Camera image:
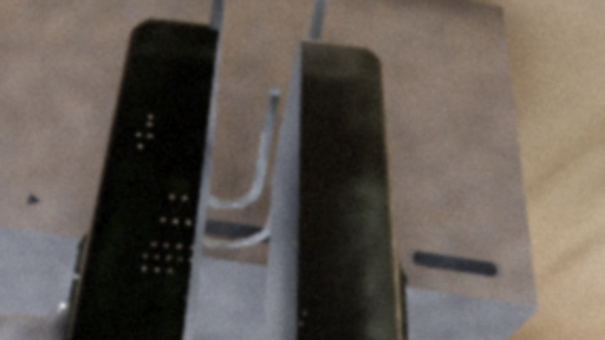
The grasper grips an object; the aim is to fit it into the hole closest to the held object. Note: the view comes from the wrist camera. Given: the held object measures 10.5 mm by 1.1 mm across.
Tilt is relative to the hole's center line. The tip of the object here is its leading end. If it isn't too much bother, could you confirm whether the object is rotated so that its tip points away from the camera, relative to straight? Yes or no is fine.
Yes

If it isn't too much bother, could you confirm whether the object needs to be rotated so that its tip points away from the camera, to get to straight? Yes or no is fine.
No

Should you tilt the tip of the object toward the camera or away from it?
toward

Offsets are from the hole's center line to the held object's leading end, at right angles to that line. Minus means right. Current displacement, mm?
1.9 mm

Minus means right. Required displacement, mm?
-1.9 mm

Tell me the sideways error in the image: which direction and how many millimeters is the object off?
Left, 1.9 mm

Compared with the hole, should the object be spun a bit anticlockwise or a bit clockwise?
clockwise

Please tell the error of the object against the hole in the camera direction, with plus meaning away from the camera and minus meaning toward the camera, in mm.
-3.6 mm

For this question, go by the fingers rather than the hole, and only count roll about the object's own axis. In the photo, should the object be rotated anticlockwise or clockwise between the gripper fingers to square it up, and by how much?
It should be rotated 8.4° clockwise between the fingers.

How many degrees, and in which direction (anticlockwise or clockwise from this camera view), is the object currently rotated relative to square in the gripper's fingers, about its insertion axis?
8.4°, anticlockwise
